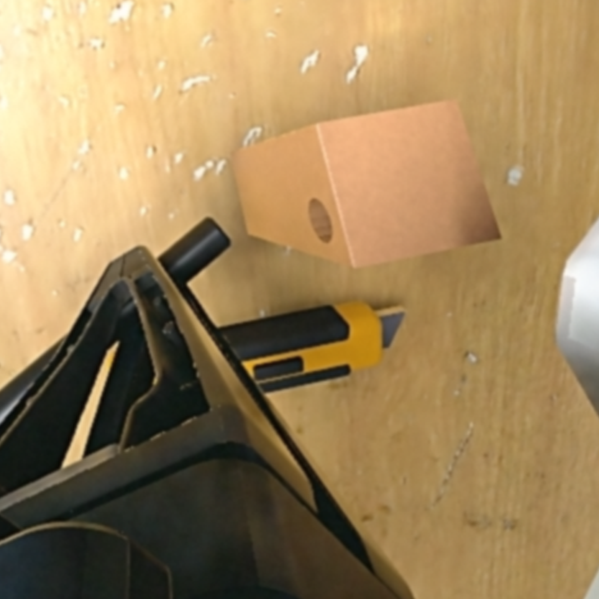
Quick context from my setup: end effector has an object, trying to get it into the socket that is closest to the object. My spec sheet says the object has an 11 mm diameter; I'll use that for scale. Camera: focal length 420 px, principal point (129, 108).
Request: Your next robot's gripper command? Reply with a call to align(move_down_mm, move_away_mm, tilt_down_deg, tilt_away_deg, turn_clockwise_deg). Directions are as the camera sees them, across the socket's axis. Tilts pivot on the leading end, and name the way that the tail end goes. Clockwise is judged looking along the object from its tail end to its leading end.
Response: align(2.9, -2.5, -28, -13, 0)
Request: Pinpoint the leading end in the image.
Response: (220, 228)
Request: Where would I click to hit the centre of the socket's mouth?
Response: (319, 220)
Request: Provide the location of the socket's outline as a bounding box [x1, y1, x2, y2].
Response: [308, 198, 332, 242]
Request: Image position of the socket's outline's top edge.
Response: (312, 198)
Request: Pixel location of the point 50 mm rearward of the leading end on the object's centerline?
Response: (89, 339)
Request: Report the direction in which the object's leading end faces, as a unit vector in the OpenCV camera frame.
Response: [0.77, -0.64, 0.03]
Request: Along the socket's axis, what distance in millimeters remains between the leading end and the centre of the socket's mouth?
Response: 28.5 mm
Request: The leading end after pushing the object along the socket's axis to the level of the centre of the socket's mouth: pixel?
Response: (313, 210)
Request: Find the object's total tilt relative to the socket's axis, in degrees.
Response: 30.3°
